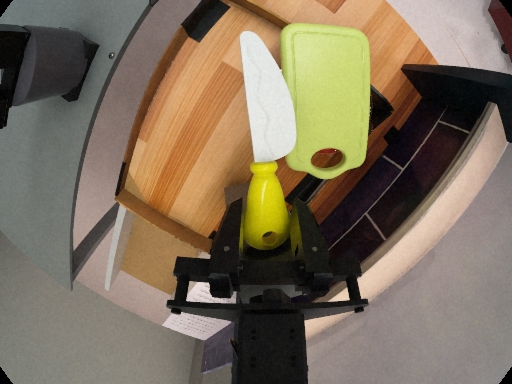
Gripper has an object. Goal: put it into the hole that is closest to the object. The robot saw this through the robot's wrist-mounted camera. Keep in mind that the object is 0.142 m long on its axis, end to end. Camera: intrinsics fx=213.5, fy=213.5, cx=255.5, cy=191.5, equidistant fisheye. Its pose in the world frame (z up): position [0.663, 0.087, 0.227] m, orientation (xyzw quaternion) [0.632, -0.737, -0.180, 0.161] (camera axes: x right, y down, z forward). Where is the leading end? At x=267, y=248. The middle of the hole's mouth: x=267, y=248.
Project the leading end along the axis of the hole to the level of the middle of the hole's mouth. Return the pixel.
x=267, y=249

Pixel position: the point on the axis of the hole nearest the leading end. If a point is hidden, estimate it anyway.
x=267, y=246

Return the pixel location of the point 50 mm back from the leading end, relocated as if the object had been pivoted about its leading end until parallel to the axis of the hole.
x=257, y=183

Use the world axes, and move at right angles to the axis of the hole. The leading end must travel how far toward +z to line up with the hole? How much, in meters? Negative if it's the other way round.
-0.0017

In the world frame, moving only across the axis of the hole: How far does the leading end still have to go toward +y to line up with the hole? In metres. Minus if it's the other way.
0.0002

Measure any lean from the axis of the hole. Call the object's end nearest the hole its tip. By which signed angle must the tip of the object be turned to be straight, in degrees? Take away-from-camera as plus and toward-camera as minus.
+11°

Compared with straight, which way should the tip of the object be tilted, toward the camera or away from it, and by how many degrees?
Away from the camera, 11°

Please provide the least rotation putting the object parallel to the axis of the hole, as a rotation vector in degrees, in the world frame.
[0, -11, 6]

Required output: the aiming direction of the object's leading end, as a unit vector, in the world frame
[-0.98, 0.10, 0.20]

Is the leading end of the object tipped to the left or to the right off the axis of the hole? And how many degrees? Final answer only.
left, 6°

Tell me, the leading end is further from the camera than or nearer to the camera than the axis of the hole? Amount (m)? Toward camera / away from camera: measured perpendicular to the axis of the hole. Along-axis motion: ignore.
nearer, 0.0017 m

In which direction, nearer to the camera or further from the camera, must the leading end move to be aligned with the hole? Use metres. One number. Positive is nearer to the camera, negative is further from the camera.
-0.0017
